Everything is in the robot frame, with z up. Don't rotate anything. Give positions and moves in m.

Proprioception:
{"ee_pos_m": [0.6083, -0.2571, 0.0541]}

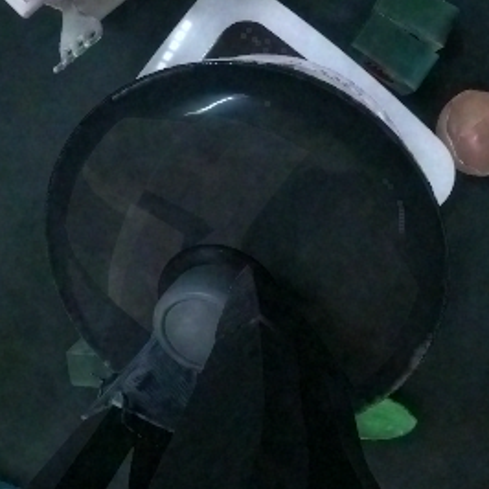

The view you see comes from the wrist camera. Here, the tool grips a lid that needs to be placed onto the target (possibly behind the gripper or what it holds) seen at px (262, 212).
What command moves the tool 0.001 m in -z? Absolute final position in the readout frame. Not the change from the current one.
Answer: [0.6083, -0.2571, 0.0531]
